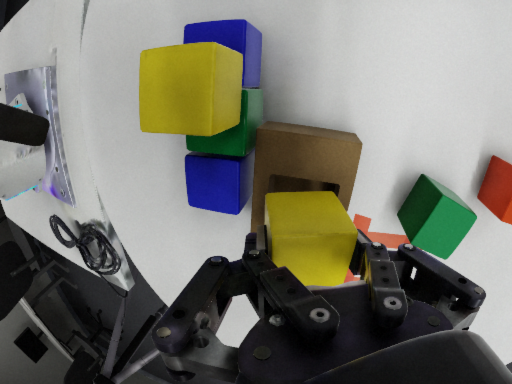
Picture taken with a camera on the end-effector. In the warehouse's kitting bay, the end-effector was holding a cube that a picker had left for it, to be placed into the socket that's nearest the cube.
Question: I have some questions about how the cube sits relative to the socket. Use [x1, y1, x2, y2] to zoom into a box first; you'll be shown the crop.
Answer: [250, 130, 390, 270]
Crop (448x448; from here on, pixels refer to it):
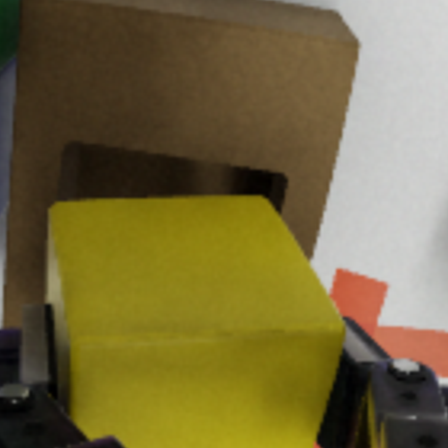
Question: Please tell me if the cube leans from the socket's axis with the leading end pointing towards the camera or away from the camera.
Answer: towards
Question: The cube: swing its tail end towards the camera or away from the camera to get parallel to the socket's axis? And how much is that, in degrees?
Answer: 2° towards
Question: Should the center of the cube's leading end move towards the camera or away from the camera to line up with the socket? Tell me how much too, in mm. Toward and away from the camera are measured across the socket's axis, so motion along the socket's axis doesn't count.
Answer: 0.8 mm towards
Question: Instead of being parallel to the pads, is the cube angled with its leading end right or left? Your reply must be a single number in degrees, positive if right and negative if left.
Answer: 0
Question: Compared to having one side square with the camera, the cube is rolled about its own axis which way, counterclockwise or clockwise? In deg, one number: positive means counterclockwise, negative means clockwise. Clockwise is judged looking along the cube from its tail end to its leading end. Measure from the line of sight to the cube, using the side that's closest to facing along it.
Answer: -17
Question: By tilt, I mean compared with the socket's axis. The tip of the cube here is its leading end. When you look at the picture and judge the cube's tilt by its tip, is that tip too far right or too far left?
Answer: The tip is too far left.
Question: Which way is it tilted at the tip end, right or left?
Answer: left
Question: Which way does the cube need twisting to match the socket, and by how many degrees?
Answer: Clockwise, 4°
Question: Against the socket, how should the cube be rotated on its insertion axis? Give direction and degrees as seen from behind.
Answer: Clockwise 4°
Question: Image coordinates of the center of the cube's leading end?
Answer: (152, 287)
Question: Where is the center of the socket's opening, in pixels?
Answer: (159, 255)
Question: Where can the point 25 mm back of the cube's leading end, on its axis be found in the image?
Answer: (170, 355)
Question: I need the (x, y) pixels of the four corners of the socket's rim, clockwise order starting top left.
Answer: (61, 137), (289, 174), (244, 360), (45, 324)
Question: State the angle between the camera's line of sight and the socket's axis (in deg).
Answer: 29
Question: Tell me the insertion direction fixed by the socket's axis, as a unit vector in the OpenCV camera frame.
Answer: [0.26, -0.41, 0.88]
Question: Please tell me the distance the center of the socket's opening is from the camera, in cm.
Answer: 19.5 cm
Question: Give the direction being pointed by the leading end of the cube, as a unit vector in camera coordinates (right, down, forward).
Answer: [-0.01, -0.47, 0.88]
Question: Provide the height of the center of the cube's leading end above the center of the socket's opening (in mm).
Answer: 14.4
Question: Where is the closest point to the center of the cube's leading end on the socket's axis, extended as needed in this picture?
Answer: (153, 284)
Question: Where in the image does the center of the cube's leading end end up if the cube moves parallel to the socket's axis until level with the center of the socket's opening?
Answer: (158, 258)
